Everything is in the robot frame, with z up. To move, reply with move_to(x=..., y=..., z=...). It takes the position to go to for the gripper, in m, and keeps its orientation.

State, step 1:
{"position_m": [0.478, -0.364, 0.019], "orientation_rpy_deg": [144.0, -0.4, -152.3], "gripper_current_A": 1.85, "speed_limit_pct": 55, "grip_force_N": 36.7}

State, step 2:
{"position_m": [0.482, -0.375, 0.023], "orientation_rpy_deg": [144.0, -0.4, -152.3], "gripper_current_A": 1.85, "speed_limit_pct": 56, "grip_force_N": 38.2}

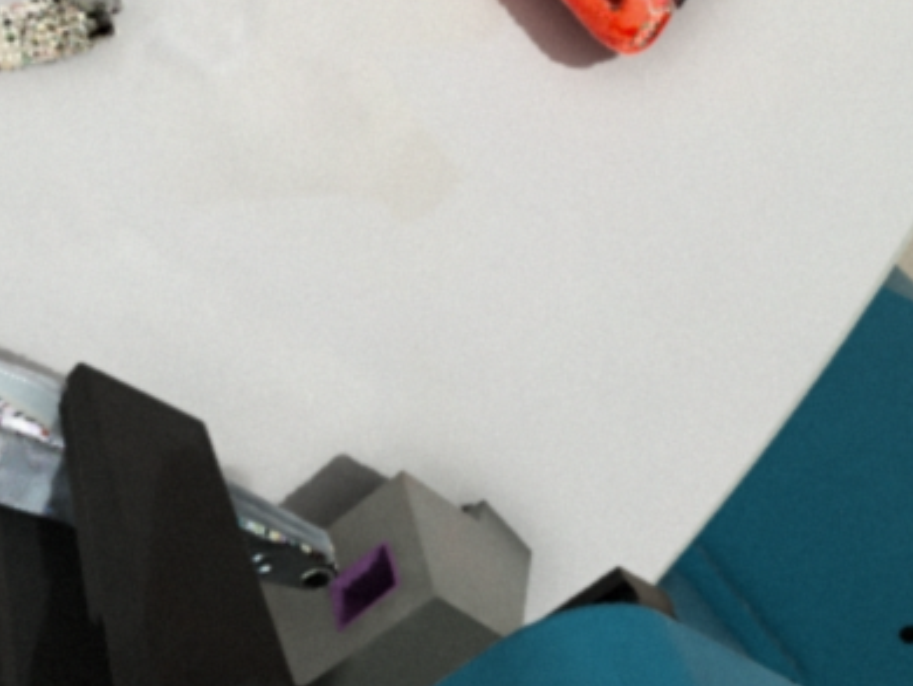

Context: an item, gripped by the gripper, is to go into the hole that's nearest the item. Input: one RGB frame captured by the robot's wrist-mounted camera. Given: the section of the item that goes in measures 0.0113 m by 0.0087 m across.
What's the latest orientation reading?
[144.0, -0.4, -152.3]
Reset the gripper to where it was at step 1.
move_to(x=0.478, y=-0.364, z=0.019)
